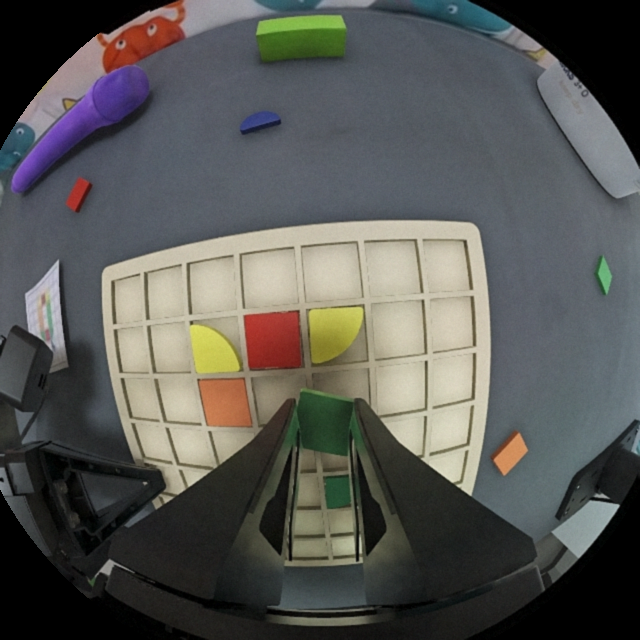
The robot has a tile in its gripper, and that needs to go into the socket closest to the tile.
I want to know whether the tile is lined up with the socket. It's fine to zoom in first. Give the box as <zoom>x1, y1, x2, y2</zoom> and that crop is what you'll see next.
<zoom>220, 340, 380, 500</zoom>
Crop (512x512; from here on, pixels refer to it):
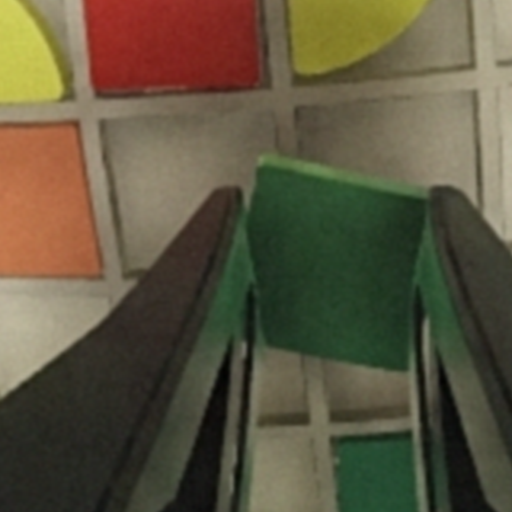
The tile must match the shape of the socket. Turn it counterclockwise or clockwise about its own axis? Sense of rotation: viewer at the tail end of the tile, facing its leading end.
counterclockwise
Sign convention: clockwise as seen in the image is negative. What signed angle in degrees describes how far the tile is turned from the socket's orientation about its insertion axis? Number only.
-18
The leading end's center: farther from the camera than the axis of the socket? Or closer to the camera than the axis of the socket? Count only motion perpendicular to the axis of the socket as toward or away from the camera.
farther
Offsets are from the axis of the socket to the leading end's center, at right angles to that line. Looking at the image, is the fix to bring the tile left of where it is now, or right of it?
The fix is to bring it right.
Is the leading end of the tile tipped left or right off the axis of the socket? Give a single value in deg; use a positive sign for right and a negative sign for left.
0
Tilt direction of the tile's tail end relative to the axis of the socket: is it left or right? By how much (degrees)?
0°
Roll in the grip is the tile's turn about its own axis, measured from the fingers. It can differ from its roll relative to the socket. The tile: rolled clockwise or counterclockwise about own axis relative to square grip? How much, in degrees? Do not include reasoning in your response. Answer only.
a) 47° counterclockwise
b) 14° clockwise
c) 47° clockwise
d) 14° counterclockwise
b
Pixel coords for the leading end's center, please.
(336, 260)
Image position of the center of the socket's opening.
(393, 184)
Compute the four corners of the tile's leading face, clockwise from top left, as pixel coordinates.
(262, 150), (455, 192), (405, 356), (223, 319)
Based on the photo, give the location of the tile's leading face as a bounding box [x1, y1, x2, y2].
[223, 150, 455, 356]
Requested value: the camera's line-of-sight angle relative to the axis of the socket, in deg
20°
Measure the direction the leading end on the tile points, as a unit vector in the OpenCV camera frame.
[0.02, -0.02, 1.00]
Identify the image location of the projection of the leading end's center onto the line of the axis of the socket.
(403, 226)
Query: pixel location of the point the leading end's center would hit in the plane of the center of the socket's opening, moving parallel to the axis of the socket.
(335, 214)
